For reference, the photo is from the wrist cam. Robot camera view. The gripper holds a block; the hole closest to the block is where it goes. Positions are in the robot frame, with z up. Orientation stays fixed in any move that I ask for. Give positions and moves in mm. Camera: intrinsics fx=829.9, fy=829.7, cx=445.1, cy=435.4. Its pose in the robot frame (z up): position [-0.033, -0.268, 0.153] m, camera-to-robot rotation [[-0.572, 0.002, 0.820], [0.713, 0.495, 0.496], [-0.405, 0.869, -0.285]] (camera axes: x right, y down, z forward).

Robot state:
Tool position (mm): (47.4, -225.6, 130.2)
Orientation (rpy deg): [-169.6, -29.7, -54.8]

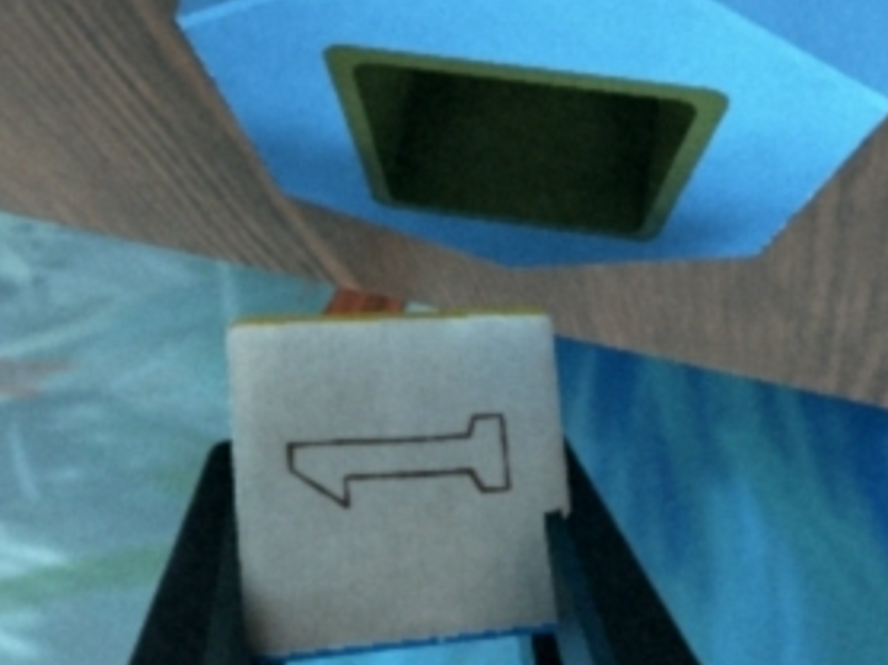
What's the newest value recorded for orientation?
[-169.6, -29.7, -54.8]
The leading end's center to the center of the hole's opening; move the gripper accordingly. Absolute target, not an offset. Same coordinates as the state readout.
(36.9, -225.6, 108.0)
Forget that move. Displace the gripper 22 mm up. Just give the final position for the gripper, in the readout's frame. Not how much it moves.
(47.4, -225.6, 152.2)
